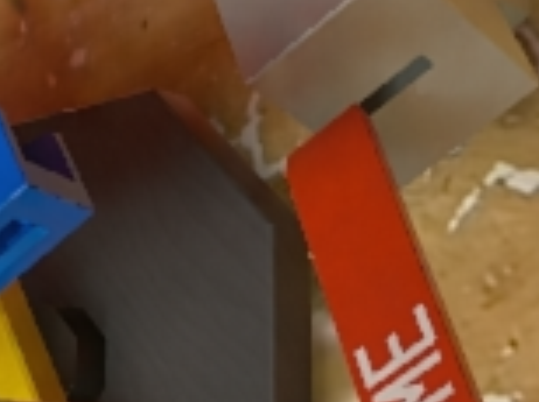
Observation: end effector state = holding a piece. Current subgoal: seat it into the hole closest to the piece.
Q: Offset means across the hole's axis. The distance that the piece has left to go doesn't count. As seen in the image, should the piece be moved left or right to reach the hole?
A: Right
